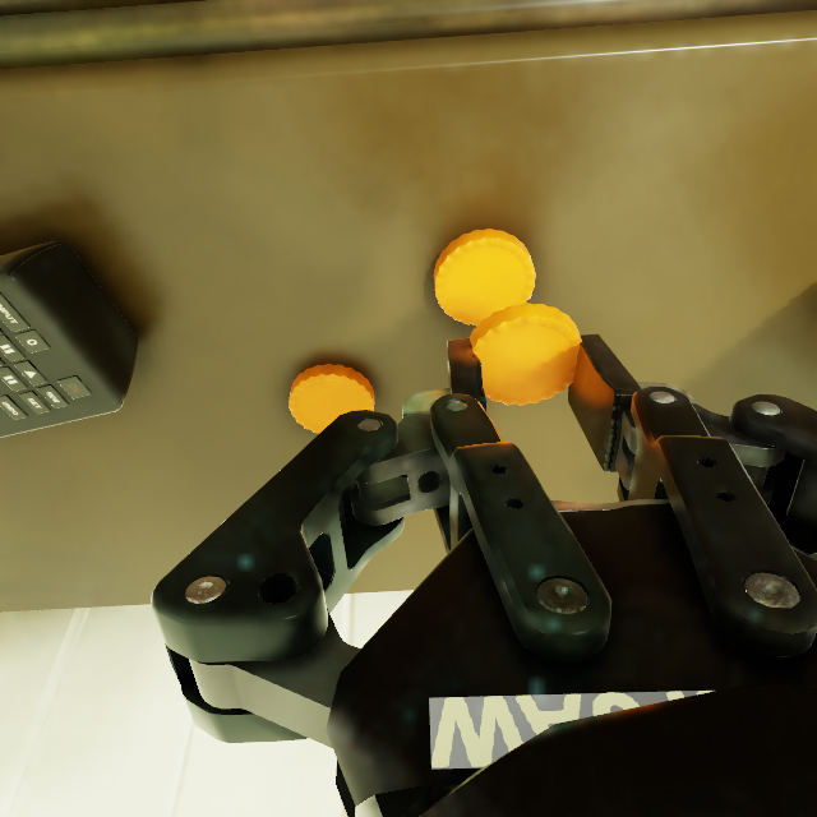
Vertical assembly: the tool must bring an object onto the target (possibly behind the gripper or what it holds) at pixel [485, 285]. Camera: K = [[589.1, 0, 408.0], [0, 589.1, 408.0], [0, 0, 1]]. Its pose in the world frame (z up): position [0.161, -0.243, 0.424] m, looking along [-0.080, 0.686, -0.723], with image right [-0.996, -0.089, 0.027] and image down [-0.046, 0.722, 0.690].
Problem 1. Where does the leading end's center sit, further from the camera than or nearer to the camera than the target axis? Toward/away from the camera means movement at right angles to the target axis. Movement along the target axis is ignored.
further
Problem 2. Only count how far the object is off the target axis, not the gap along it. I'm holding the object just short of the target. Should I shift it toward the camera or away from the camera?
I should shift it toward the camera.
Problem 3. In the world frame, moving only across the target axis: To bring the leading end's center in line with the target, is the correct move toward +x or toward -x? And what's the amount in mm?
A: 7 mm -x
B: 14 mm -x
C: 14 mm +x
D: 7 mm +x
D
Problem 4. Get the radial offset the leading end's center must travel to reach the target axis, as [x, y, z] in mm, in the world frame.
[6.9, -1.0, 0.0]
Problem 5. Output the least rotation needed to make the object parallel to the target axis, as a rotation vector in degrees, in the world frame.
[2, -1, 0]
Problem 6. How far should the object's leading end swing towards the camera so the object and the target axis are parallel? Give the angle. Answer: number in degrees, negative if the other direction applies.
-1
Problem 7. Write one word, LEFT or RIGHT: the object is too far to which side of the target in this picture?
RIGHT
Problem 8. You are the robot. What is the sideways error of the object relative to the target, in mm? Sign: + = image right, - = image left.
+6 mm
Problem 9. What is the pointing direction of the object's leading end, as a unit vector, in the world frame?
[-0.02, -0.03, -1.00]
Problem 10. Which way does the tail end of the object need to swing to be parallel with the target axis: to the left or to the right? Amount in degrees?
2 degrees right
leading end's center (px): (521,349)
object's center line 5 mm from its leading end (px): (524,360)
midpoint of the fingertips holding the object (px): (520,369)
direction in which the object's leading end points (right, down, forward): [0.00, -0.71, 0.70]
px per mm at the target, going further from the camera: 2.7
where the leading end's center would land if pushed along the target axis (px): (505,289)
